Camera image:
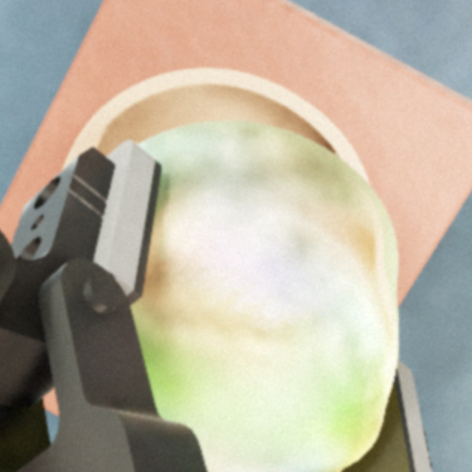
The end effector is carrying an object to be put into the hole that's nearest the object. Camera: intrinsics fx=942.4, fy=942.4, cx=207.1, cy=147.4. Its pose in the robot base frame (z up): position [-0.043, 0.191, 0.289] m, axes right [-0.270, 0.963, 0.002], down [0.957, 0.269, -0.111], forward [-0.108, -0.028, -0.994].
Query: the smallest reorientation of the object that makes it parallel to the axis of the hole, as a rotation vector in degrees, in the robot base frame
[4, -23, -1]
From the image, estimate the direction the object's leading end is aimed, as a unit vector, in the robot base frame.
[-0.66, -0.09, -0.75]
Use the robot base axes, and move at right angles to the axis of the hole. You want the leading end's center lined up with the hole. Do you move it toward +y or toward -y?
-y
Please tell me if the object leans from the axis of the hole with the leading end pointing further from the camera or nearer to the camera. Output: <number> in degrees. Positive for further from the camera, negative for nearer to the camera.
-23.0
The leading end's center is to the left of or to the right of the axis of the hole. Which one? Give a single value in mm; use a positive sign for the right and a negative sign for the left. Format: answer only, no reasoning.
5.7
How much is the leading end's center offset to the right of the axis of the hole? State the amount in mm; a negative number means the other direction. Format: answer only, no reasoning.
5.7
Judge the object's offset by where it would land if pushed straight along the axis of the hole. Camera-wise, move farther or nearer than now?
Farther
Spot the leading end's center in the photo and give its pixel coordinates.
(237, 240)
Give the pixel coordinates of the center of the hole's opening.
(212, 225)
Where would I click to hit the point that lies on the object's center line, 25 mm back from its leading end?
(228, 331)
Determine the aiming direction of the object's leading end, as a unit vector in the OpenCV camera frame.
[0.09, -0.57, 0.82]
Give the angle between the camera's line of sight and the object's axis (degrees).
40.7
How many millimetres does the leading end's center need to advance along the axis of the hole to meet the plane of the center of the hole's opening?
22.2 mm
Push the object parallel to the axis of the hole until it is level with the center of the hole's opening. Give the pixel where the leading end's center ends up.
(240, 210)
